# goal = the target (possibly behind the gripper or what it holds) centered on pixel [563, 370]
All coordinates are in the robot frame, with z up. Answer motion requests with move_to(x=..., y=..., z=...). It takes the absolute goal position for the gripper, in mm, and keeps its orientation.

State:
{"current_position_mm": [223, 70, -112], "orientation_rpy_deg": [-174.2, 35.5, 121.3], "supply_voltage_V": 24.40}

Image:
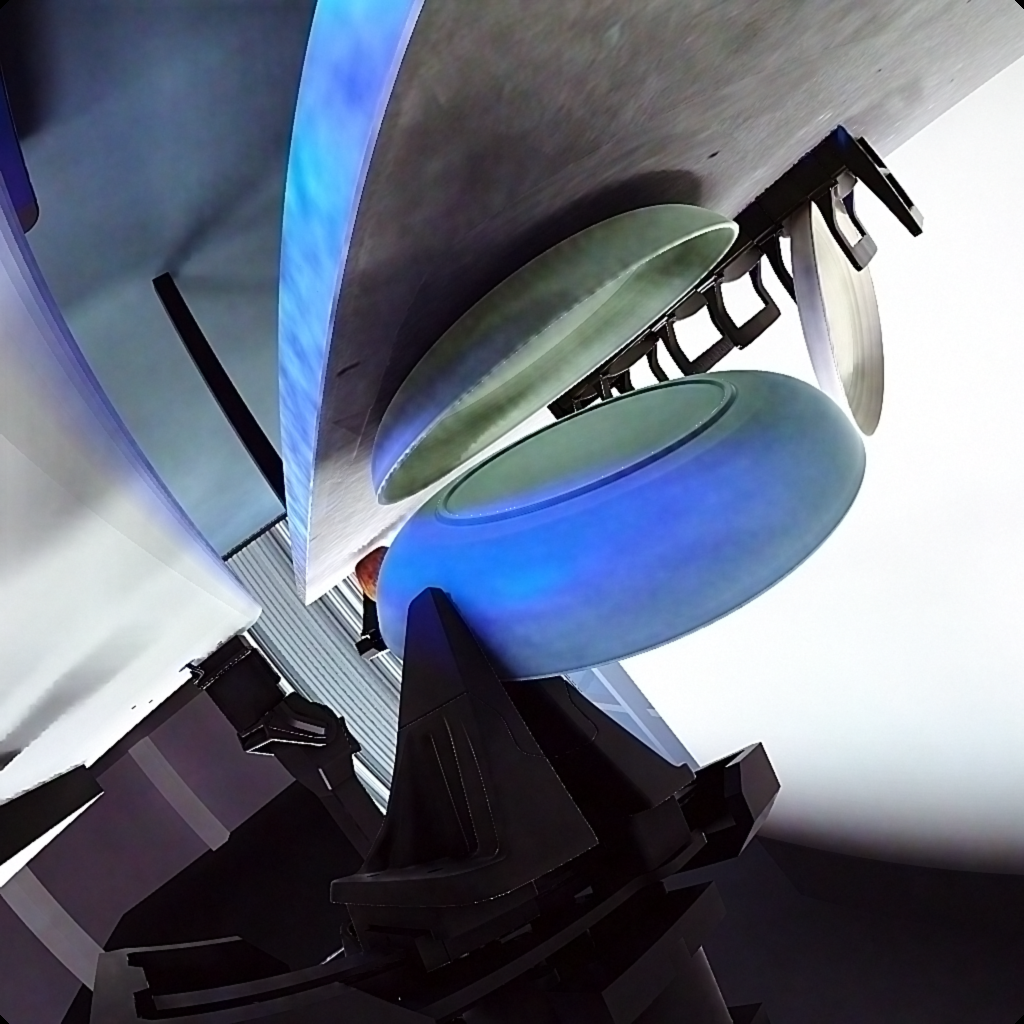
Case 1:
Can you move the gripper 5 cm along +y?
move_to(x=223, y=120, z=-112)
